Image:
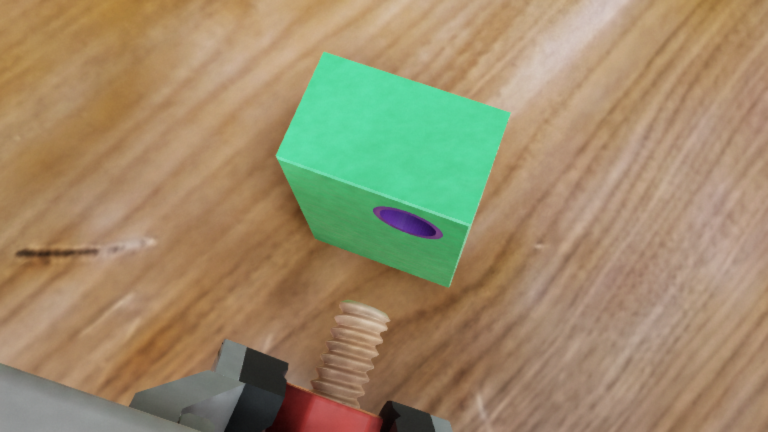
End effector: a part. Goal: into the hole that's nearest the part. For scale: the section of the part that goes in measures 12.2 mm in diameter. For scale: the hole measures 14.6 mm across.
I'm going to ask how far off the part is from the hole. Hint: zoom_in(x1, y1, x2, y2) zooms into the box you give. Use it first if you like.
zoom_in(180, 42, 570, 432)
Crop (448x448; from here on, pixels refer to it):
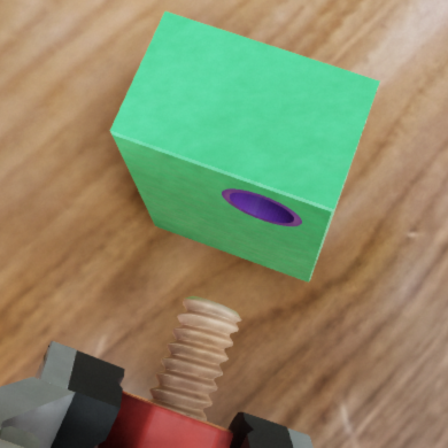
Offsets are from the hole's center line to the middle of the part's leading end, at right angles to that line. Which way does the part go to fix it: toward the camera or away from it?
Away from the camera, 3.7 mm.
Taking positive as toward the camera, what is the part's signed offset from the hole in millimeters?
+3.7 mm
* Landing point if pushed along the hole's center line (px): (255, 200)
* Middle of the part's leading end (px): (214, 305)
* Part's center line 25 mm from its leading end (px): (169, 429)
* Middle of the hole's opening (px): (261, 208)
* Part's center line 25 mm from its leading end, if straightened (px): (166, 428)
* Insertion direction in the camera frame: [0.36, -0.89, 0.27]
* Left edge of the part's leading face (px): (185, 294)
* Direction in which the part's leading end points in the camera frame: [0.34, -0.91, 0.25]
